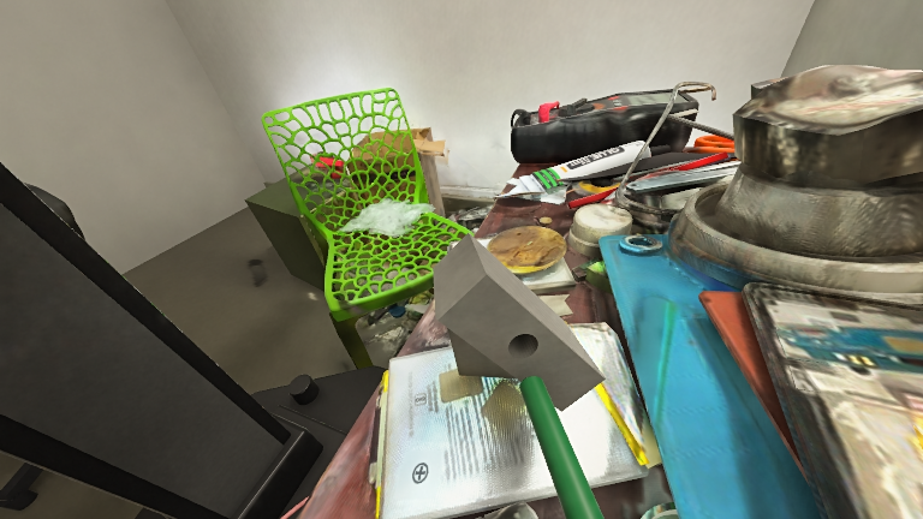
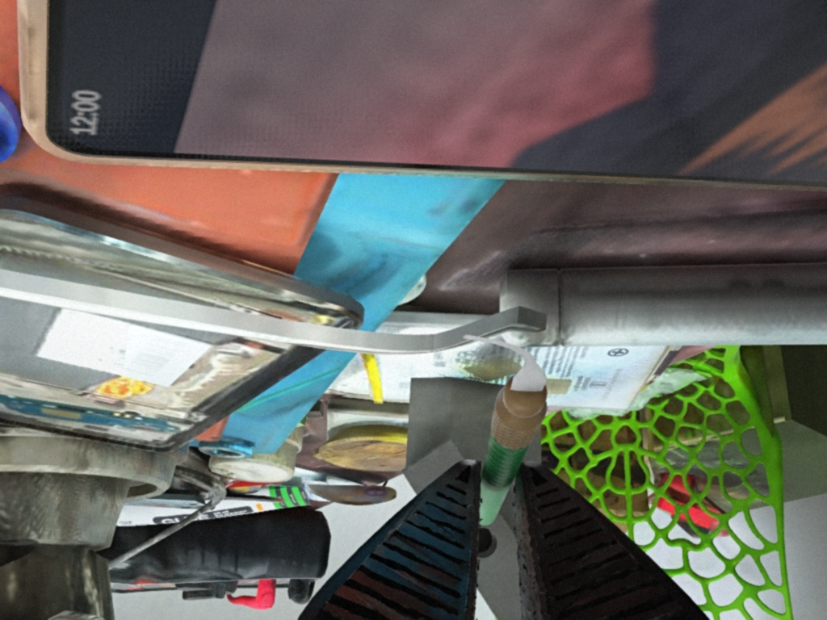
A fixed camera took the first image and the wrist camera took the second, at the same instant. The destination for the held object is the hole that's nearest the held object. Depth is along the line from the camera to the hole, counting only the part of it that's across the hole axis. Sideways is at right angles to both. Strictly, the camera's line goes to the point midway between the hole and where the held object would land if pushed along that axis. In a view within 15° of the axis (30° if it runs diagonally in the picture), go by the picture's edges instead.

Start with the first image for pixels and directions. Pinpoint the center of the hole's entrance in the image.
(523, 346)
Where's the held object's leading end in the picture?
(530, 382)
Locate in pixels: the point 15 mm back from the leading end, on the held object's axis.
(554, 441)
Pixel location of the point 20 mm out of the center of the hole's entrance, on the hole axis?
(552, 411)
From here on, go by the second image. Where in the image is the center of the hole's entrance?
(482, 542)
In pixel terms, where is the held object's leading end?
(484, 513)
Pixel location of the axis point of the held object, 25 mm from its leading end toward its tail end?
(488, 502)
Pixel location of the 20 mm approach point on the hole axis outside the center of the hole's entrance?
(486, 546)
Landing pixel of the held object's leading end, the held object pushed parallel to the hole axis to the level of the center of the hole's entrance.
(483, 513)
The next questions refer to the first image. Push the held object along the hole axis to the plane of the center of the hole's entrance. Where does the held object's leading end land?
(524, 369)
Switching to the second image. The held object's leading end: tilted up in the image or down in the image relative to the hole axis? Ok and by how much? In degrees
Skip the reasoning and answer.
7 degrees down
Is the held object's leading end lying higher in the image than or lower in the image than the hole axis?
Higher
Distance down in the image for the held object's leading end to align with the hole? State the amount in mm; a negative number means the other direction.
8
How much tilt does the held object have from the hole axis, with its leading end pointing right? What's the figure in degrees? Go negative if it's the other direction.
1
